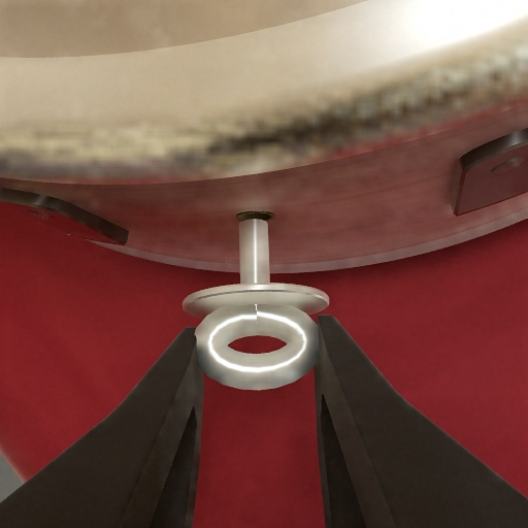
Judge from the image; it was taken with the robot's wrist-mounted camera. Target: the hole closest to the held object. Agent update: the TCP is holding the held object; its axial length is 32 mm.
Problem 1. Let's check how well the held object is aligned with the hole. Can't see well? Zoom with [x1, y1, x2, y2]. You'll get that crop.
[100, 120, 340, 360]
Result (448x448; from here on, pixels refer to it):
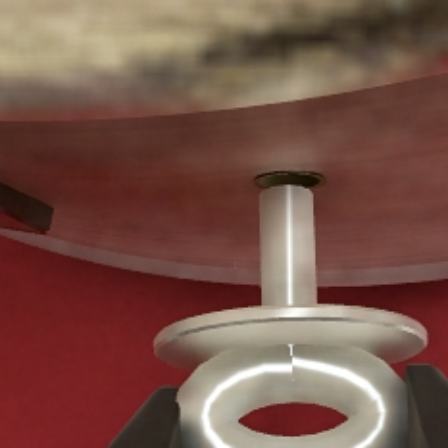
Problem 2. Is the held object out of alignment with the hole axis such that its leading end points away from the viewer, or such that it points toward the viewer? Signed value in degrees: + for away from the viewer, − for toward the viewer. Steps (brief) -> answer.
If it were straight, the held object would be seen about 76° from end-on
It's seen about 70° from end-on
Its back end leans 76 - 70 = 6° toward the viewer, so its leading end points away from the viewer
So: 6
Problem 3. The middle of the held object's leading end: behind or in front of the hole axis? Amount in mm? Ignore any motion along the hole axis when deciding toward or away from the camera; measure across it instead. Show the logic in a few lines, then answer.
Leading end at (285, 194), hole at (290, 183)
Gap along the axis ≈ 2.2 mm
Pushed straight in, it lands at (285, 174)
Its miss has a component of 8.9 px toward the viewer
Scale that way ≈ 2.39 px/mm
Offset = 8.9 / 2.39 = 3.7 mm
So: in front, 3.7 mm
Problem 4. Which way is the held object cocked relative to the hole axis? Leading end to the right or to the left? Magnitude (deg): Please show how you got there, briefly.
Leading end at (285, 194)
20 mm back along its center line: (292, 384)
If it were straight, that would be at (289, 387)
The difference has a component of 2.2 px to the right
At about 10.02 px/mm, that's 2.2 / 10.02 = 0.2 mm
Its back end leans asin(0.2 / 20) = 1° that way, so its leading end points to the left
So: left, 1°
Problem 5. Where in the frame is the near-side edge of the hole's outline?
(290, 175)
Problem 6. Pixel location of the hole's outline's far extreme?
(290, 190)
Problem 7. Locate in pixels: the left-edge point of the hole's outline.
(260, 183)
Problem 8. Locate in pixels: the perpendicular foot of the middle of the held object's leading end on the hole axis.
(290, 202)
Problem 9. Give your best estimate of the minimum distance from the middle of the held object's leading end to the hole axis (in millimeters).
3.8 mm
